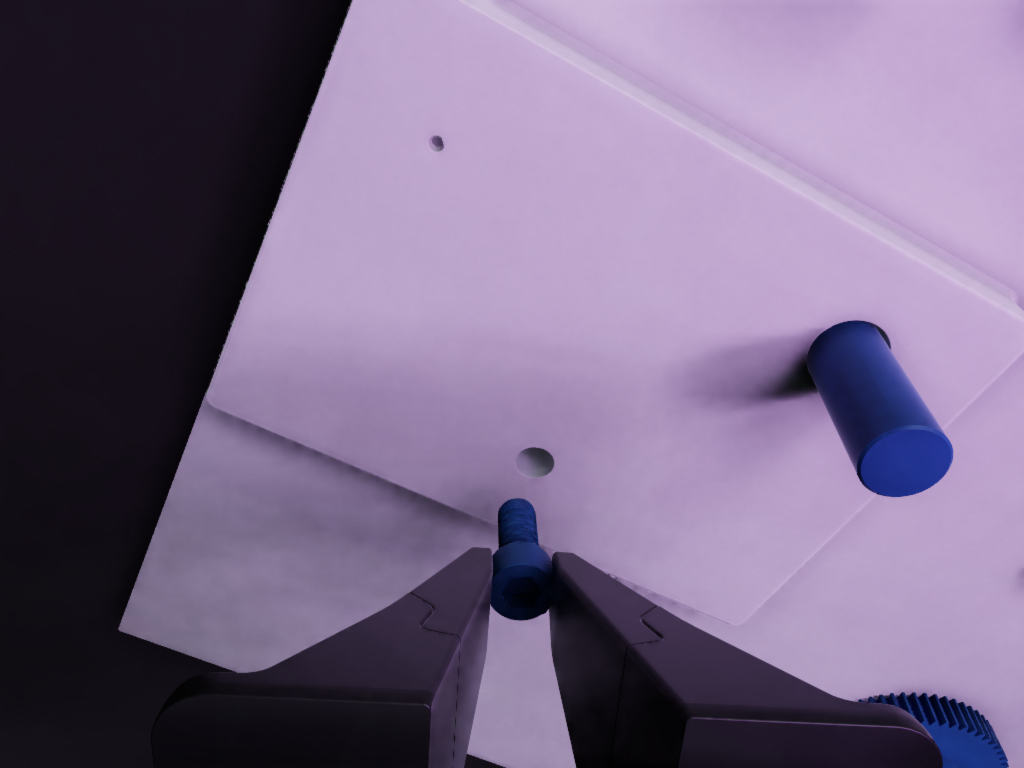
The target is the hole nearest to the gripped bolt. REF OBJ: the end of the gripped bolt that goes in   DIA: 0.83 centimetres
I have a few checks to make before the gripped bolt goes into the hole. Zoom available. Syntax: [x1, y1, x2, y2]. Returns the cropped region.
[370, 390, 660, 680]
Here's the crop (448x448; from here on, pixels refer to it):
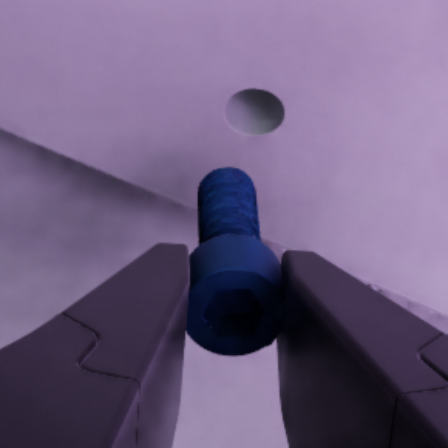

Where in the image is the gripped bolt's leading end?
(226, 192)

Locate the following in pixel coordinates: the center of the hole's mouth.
(254, 113)

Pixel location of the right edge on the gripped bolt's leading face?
(256, 193)

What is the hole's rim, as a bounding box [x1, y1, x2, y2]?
[225, 89, 283, 135]

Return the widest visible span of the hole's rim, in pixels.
59 px

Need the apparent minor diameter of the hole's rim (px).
46 px

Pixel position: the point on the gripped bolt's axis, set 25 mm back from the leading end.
(235, 299)

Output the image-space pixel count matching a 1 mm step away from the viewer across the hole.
5.1

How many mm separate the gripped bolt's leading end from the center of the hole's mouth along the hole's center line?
17.8 mm

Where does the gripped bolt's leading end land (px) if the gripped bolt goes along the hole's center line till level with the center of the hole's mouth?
(232, 113)

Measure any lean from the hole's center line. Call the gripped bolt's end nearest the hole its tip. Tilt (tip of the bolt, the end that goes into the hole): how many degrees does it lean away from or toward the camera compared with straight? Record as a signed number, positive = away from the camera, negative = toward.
11°

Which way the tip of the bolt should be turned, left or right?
It should be turned to the right.

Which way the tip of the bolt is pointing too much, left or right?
It points too much to the left.
